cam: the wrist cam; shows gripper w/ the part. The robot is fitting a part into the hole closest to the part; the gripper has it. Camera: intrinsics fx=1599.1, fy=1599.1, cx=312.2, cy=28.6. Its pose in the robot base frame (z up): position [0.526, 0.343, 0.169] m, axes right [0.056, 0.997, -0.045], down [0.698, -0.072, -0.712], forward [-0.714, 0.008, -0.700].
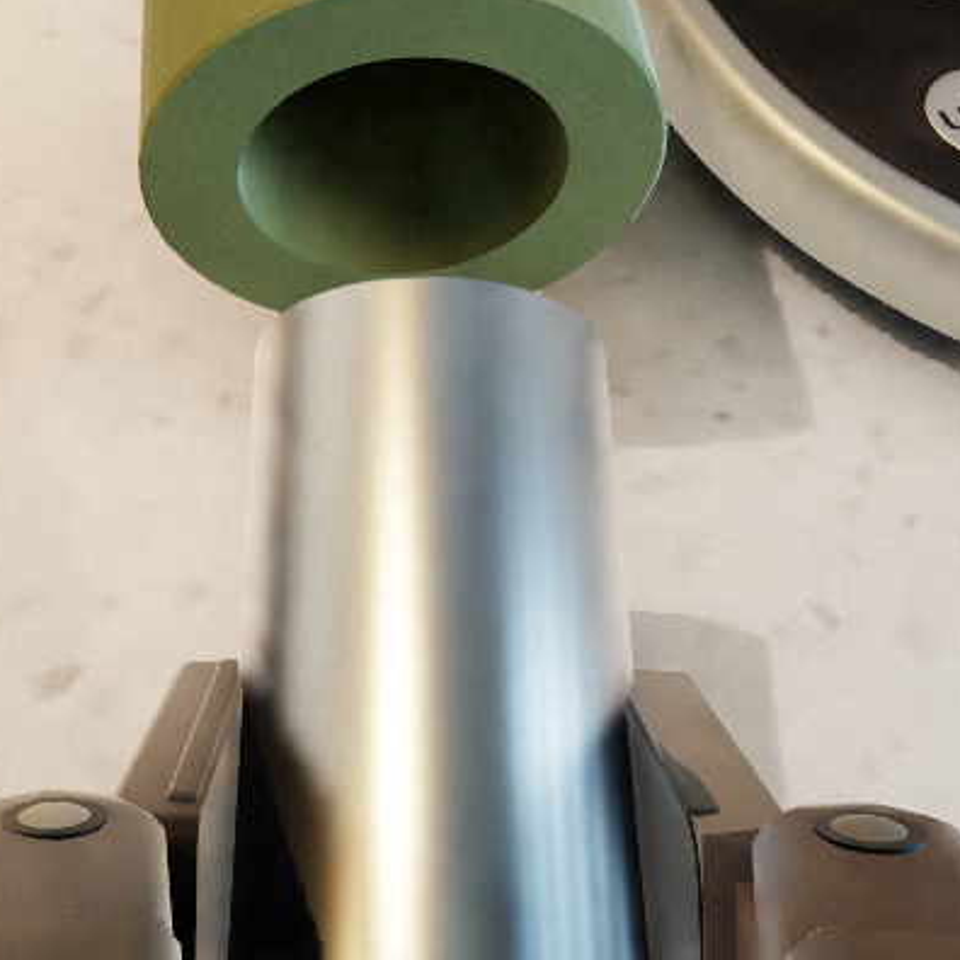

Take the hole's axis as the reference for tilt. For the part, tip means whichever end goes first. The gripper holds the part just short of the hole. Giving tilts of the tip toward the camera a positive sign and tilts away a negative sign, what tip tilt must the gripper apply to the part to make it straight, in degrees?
-8°
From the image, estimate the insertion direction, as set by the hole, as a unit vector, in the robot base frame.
[-1.00, 0.00, 0.00]
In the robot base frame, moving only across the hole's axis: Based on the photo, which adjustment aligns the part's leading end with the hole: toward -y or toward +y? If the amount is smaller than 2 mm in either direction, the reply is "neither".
neither
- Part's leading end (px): x=428, y=359
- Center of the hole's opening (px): x=404, y=173
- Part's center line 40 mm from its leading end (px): x=436, y=857
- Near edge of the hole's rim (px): x=389, y=59
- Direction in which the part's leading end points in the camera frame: [0.03, -0.79, 0.61]
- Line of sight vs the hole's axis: 50 deg
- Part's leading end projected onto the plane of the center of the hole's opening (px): x=405, y=175
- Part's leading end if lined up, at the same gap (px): x=427, y=357
